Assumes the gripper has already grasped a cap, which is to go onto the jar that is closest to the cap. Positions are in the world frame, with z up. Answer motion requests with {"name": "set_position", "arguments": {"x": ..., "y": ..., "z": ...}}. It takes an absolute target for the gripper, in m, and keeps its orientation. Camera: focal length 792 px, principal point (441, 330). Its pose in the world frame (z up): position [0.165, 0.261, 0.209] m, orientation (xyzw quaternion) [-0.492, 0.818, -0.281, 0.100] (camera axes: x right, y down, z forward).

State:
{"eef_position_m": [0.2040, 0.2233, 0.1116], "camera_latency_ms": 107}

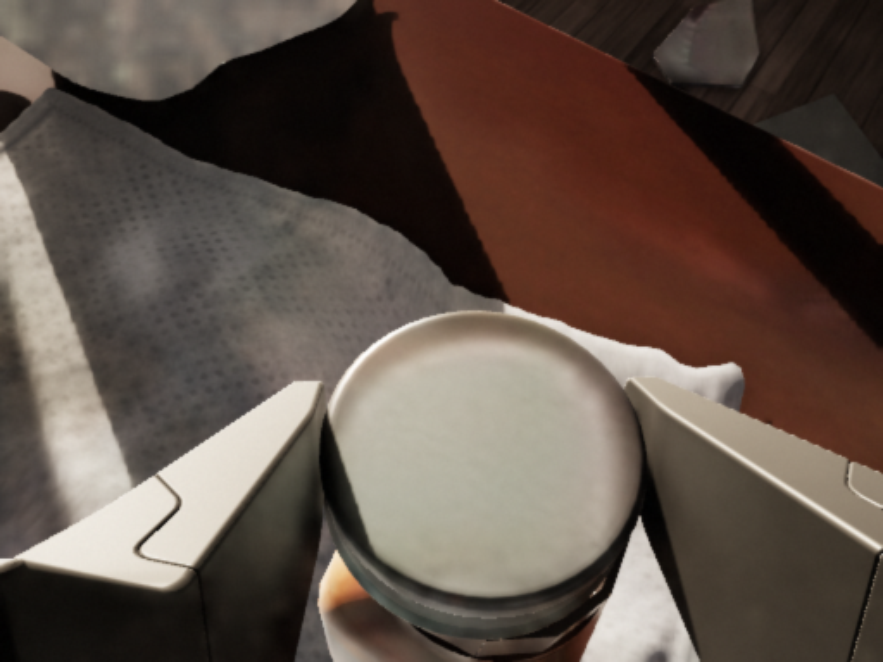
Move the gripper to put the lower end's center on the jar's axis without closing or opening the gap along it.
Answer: {"name": "set_position", "arguments": {"x": 0.1996, "y": 0.2210, "z": 0.1116}}
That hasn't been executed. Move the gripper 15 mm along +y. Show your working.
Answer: Now at [0.2040, 0.2233, 0.1116]
Move by [0.0000, 0.0150, 0.0000]
x: 0.2040 + 0.0000 = 0.2040
y: 0.2233 + 0.0150 = 0.2383
z: 0.1116 + 0.0000 = 0.1116
Answer: {"name": "set_position", "arguments": {"x": 0.2040, "y": 0.2383, "z": 0.1116}}
